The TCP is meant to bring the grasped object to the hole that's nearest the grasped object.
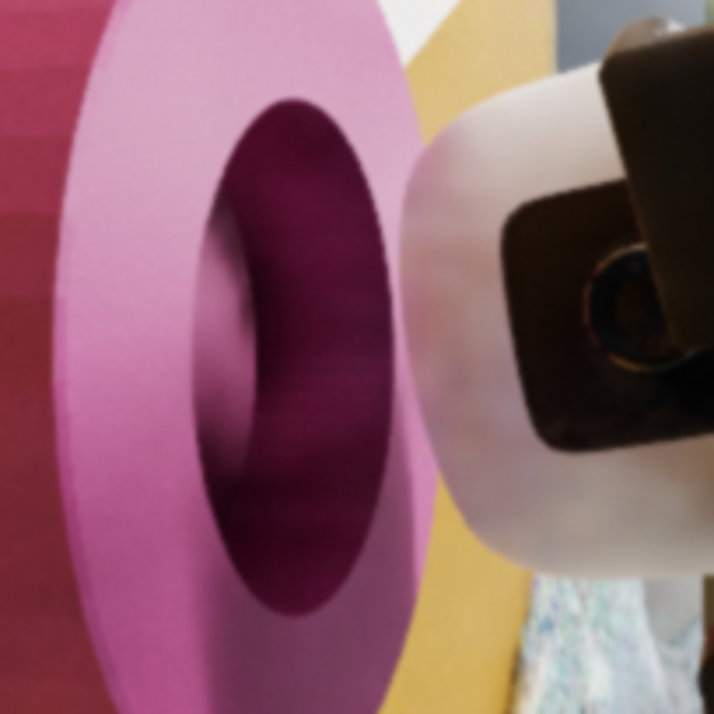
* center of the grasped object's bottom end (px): [470, 352]
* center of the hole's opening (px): [309, 358]
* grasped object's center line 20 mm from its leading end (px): [615, 326]
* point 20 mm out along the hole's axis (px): [455, 359]
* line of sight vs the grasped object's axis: 73.0°
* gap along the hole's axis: 20.5 mm
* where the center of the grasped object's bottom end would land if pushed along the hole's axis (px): [325, 351]
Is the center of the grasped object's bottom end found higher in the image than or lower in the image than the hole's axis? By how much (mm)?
higher, 0.9 mm
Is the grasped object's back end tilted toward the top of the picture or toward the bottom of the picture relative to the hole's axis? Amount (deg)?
up, 9.9°
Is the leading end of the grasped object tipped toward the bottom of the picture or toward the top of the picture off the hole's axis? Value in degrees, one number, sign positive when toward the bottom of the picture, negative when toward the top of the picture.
9.9
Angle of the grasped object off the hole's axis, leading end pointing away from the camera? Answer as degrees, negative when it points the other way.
1.0
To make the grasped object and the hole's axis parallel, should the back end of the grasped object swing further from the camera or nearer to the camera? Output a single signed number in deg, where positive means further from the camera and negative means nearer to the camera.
1.0
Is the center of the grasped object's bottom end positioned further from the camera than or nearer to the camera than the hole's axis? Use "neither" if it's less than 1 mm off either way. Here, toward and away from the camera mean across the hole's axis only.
further
